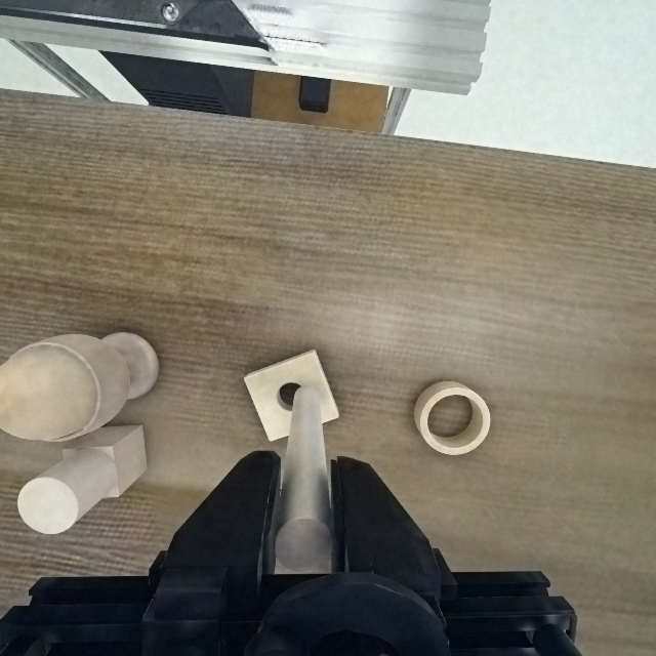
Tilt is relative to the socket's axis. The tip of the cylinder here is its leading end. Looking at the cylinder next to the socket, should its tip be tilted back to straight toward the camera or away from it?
Its tip should be tilted back toward the camera.

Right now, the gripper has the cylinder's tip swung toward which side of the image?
Left

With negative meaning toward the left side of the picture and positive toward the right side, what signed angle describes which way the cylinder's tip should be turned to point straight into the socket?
+4°

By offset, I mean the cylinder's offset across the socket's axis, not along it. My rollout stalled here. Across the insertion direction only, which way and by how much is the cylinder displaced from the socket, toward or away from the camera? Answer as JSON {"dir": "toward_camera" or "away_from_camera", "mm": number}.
{"dir": "toward_camera", "mm": 3.3}

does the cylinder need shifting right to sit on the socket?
no
